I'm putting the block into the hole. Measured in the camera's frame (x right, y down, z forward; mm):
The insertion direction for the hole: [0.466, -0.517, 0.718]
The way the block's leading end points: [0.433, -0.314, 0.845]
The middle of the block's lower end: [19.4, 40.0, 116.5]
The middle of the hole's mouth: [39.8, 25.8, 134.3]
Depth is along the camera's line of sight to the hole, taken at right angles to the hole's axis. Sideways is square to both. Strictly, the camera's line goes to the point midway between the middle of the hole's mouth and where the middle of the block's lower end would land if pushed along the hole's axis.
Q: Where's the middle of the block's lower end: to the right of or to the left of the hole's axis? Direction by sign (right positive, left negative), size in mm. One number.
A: -7
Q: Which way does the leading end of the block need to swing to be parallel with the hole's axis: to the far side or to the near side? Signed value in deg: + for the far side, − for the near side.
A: -14
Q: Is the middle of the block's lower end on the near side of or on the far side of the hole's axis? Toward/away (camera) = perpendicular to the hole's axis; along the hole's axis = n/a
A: Far side
